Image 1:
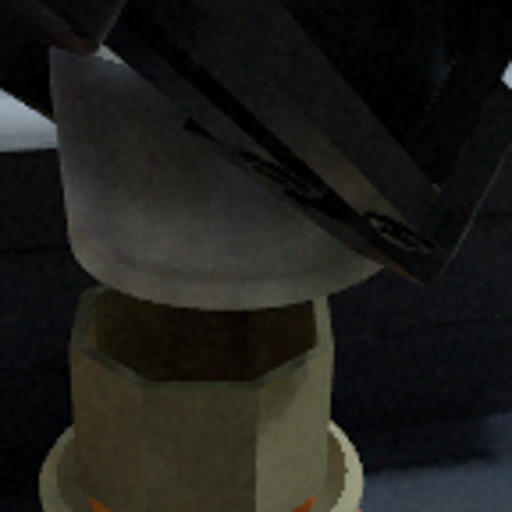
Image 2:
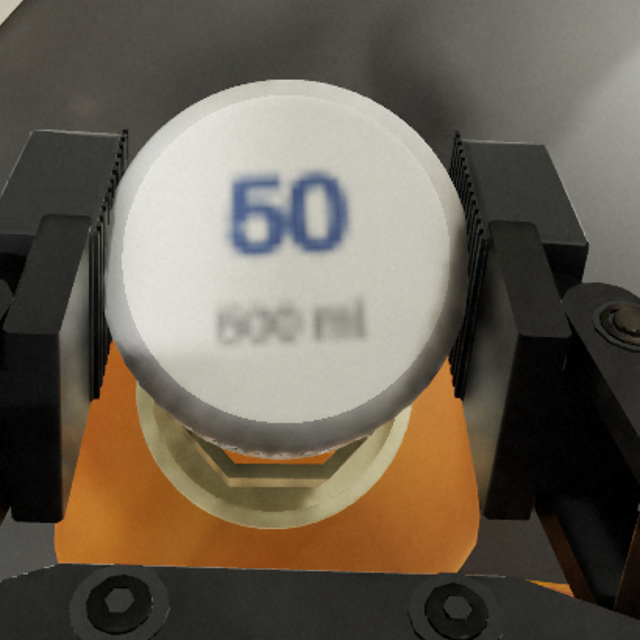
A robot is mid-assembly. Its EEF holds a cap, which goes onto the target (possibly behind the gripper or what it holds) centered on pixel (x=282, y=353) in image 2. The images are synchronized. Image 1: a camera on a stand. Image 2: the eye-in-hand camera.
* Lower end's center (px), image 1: x=239, y=226
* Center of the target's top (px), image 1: x=204, y=319
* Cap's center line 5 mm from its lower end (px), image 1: x=237, y=179
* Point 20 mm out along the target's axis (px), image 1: x=204, y=128
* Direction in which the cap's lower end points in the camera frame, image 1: [0.00, 0.85, 0.52]
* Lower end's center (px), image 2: x=284, y=288
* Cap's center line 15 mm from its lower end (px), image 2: x=286, y=262
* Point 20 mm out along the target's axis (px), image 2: x=291, y=318
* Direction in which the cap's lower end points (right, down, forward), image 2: [-0.07, 0.36, 0.93]
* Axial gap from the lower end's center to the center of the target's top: 8.4 mm
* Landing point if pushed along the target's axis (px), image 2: x=280, y=305
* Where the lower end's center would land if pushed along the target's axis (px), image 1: x=238, y=300

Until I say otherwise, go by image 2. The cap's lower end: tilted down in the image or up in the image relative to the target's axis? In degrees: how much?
3 degrees up

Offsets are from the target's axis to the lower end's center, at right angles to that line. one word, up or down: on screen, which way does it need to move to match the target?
down

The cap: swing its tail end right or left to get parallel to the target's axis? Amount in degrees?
1 degree right

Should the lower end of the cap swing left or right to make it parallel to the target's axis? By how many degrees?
1 degree left

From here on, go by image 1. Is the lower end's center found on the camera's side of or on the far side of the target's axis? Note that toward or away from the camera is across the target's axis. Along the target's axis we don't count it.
Far side
